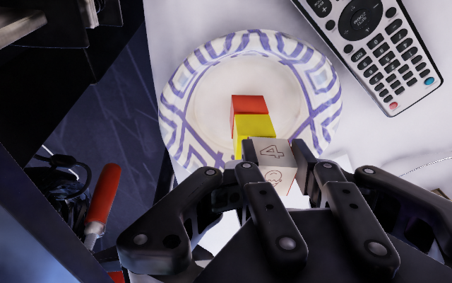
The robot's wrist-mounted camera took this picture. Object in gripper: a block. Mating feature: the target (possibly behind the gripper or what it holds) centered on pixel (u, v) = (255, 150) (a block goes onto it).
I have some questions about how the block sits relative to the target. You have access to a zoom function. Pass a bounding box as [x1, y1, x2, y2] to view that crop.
[210, 100, 310, 200]
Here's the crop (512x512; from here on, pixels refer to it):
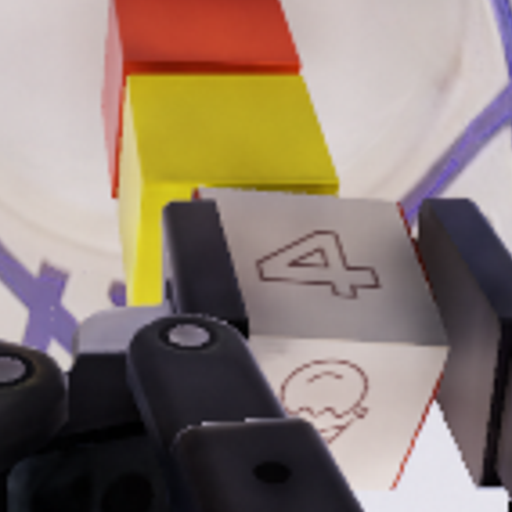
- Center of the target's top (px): (232, 259)
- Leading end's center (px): (275, 267)
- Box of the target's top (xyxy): [131, 182, 342, 329]
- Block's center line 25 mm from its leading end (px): (306, 395)
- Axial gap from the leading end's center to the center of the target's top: 0.0076 m
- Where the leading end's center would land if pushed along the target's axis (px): (266, 233)
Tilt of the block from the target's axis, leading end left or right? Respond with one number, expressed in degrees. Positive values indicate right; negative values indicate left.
0
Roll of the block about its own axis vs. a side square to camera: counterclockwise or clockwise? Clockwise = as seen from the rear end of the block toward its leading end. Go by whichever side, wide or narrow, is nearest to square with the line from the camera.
Clockwise
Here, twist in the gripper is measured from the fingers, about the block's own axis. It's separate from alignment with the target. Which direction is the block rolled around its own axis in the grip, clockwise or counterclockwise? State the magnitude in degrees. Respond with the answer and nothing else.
Clockwise, 7 deg
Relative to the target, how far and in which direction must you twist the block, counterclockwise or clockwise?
Twist it 5° counterclockwise.
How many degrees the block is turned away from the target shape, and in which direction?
5° clockwise
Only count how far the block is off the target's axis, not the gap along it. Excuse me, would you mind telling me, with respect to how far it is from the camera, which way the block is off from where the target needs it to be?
Too near the camera
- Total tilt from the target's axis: 1 deg
